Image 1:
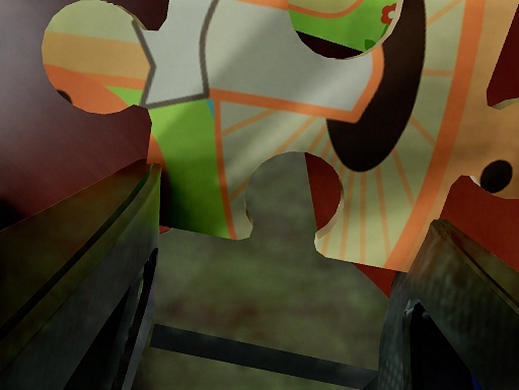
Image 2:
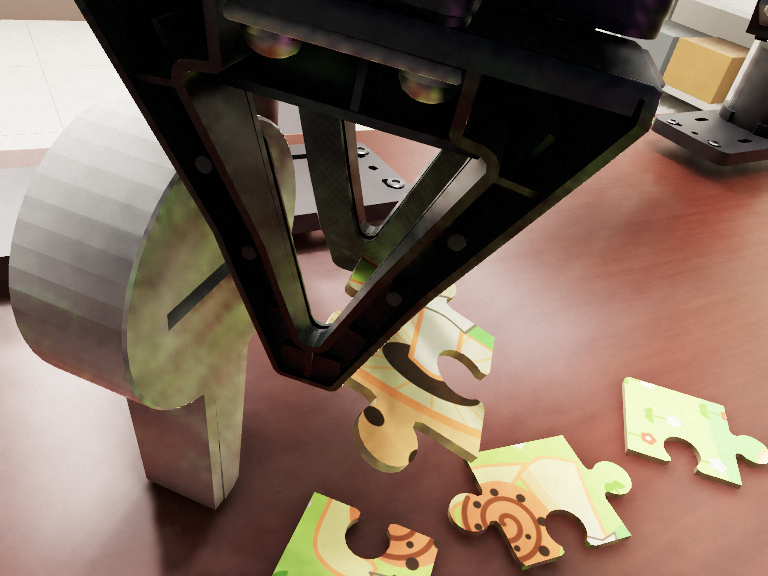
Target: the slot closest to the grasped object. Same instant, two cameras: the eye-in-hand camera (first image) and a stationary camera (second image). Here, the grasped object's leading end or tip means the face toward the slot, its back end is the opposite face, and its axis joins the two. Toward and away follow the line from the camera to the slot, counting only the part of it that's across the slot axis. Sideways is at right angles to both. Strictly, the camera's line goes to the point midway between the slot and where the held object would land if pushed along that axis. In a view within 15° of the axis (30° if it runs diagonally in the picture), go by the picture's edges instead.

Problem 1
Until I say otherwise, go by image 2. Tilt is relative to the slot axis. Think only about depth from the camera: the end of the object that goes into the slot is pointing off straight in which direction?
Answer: Toward the camera
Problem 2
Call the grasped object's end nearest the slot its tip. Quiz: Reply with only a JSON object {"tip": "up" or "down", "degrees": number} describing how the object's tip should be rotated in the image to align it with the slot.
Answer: {"tip": "down", "degrees": 13.0}
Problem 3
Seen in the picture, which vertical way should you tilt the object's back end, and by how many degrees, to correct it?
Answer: Up, 13.0°
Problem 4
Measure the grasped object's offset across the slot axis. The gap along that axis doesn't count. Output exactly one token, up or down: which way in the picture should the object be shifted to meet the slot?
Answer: down
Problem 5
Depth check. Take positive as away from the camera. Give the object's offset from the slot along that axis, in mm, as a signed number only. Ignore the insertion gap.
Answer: +8.2
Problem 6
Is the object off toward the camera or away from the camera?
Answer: away from the camera
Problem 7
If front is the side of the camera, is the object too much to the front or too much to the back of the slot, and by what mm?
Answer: Too much to the back, 8.2 mm.
